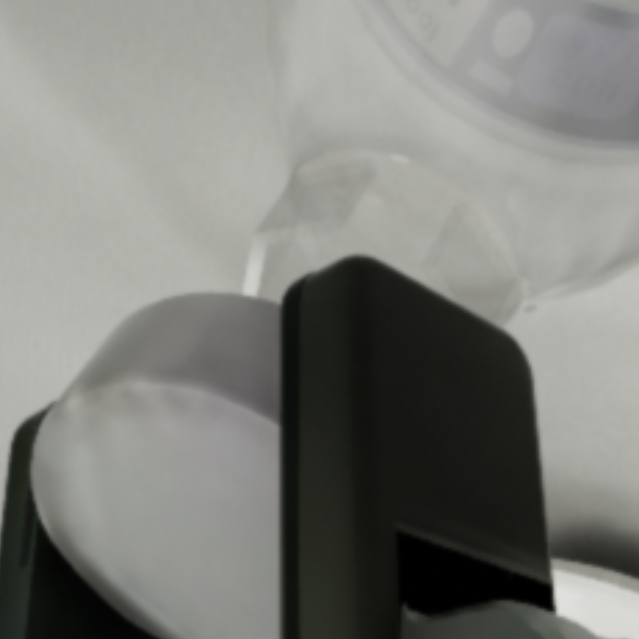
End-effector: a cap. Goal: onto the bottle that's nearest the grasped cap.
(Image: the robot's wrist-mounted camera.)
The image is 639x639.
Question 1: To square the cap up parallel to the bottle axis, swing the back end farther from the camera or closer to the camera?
Farther
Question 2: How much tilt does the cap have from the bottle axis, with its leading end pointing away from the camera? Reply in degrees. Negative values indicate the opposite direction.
13
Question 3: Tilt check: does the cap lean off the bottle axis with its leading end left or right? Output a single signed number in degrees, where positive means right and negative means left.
-1
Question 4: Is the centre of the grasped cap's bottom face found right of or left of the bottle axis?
Left
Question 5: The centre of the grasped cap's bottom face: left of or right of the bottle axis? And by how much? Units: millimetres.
Left, 2.3 mm
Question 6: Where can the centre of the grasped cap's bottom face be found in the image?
(259, 434)
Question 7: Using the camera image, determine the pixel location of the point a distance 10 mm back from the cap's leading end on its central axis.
(211, 520)
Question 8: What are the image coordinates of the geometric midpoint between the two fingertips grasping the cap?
(263, 381)
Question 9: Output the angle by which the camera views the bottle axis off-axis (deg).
54°
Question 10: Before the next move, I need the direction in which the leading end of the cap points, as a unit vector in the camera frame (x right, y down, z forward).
[0.32, -0.53, 0.79]
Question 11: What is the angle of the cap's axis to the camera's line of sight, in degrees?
47°
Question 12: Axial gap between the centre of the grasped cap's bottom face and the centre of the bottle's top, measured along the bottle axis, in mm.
15.9 mm
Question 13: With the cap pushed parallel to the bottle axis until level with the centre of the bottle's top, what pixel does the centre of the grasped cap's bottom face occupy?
(340, 300)
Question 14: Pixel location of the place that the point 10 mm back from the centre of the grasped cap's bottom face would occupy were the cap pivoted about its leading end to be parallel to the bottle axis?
(201, 532)
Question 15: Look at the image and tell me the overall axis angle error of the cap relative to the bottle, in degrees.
13°
